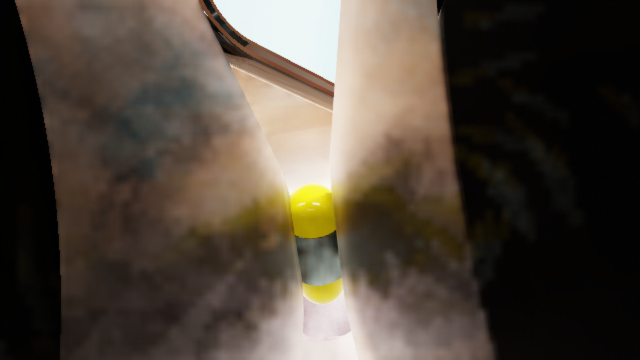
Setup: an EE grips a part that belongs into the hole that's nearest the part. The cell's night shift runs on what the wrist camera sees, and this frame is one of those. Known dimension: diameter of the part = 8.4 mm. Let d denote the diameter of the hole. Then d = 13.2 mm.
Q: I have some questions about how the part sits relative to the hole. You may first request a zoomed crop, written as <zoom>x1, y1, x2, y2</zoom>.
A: <zoom>200, 50, 510, 360</zoom>
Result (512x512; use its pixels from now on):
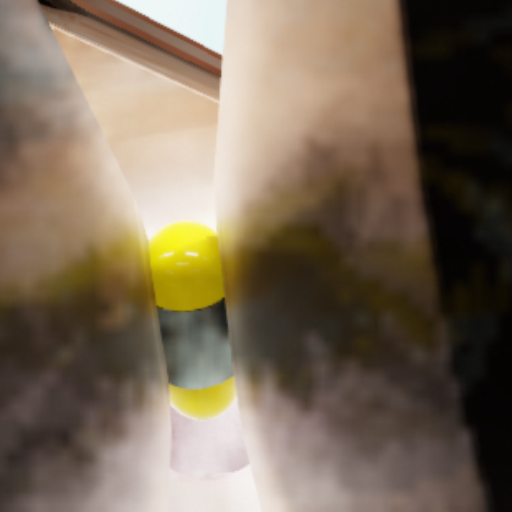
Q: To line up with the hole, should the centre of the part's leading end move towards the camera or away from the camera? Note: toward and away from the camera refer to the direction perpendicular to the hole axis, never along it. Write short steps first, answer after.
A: Leading end at (205, 409), hole at (210, 431)
Gap along the axis ≈ 6.1 mm
Pushed straight in, it lands at (211, 453)
Its miss has a component of 22.4 px towards the camera
Scale that way ≈ 6.72 px/mm
Offset = 22.4 / 6.72 = 3.3 mm
So: Away
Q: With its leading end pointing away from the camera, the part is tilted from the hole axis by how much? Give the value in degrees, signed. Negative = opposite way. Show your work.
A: If it were straight, the part would be seen about 48° from end-on
It's seen about 48° from end-on
Its back end leans 48 - 48 = 0°
So: 0
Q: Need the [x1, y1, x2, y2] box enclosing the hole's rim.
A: [150, 390, 271, 477]
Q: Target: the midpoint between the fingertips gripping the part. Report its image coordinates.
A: (187, 295)
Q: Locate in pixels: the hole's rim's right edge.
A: (270, 423)
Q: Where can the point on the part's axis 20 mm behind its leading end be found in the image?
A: (183, 243)
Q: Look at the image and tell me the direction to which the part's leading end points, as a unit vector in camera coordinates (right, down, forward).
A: [0.11, 0.86, 0.49]
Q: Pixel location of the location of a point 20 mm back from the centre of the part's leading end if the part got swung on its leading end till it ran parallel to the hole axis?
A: (185, 244)
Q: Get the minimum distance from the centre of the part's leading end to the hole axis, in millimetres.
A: 3.3 mm
